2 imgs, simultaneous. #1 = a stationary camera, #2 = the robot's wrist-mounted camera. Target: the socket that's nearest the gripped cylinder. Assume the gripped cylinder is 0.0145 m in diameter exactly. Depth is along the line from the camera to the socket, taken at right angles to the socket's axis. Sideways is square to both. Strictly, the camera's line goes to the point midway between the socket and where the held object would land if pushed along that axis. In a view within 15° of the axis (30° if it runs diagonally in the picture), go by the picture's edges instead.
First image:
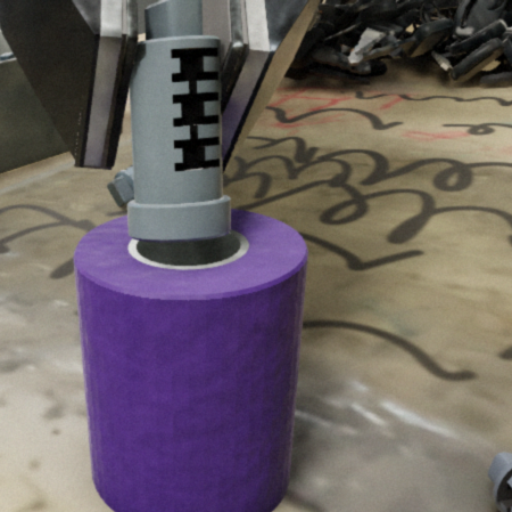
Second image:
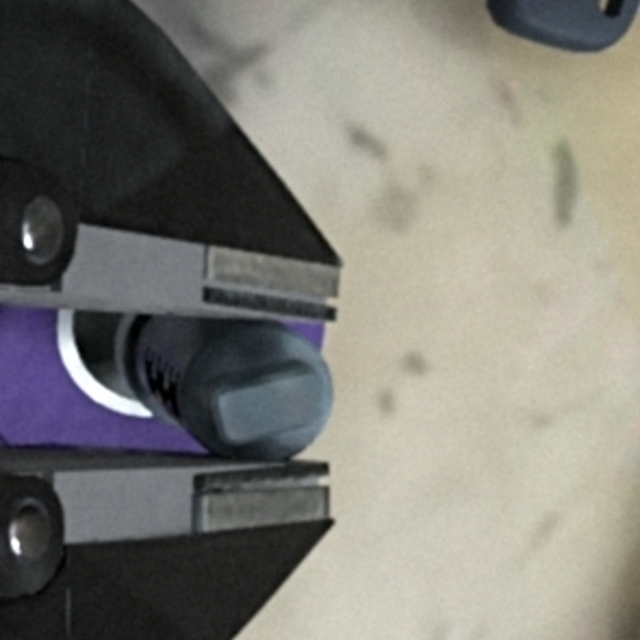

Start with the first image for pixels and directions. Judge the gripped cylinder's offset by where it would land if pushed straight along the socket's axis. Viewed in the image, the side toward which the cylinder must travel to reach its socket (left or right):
Right
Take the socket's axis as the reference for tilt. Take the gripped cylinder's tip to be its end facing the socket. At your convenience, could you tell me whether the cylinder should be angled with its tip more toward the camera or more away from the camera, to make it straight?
Away
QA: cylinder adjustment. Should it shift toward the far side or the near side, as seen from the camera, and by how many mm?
Far side, 3 mm
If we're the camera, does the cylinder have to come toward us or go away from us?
away from us
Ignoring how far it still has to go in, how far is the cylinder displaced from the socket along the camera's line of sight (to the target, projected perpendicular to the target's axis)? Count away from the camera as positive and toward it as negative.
-3 mm
